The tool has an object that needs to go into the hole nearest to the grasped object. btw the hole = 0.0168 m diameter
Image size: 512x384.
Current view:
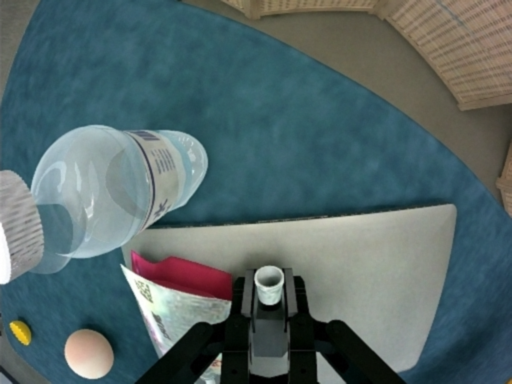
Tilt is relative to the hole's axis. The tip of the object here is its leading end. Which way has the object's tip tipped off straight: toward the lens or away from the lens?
Away from the lens, by 22°.
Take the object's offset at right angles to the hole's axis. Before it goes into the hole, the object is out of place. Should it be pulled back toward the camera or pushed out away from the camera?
Pushed out
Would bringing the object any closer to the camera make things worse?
Yes
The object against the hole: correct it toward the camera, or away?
away
